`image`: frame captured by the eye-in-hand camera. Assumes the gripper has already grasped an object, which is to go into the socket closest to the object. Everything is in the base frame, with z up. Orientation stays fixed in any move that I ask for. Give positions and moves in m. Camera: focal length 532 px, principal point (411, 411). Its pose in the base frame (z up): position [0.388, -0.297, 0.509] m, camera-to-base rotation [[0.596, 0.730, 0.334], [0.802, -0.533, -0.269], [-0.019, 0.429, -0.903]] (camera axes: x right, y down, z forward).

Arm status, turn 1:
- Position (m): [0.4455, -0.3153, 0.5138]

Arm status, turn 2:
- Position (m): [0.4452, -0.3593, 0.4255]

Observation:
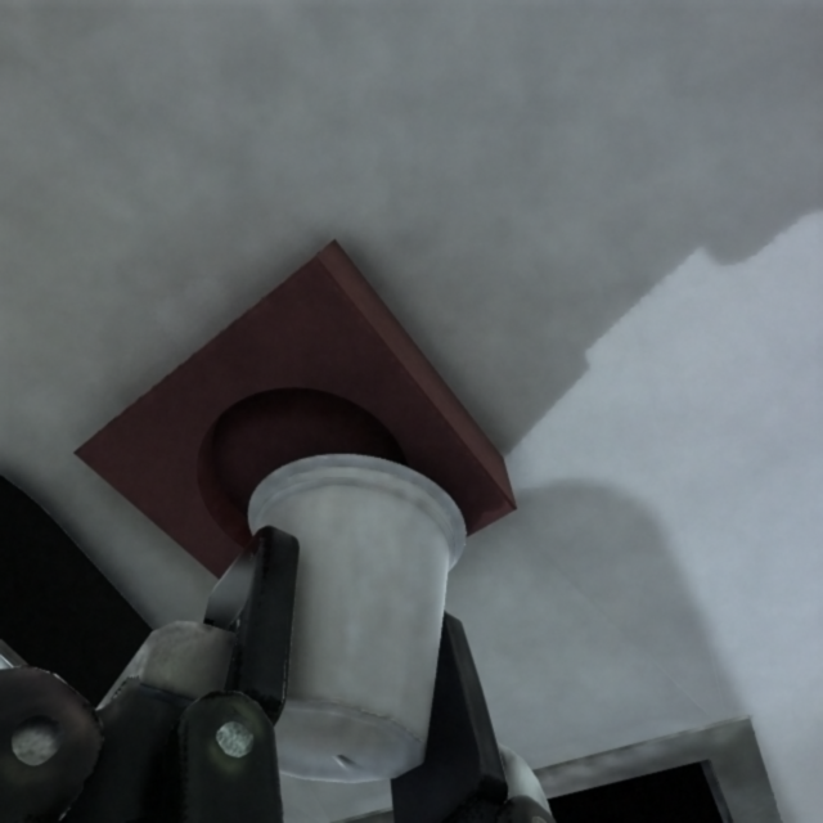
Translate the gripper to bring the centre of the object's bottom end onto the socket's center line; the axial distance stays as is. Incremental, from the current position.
[-0.0138, -0.0063, 0.0000]

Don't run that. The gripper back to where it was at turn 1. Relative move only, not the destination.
[0.0003, 0.0440, 0.0883]
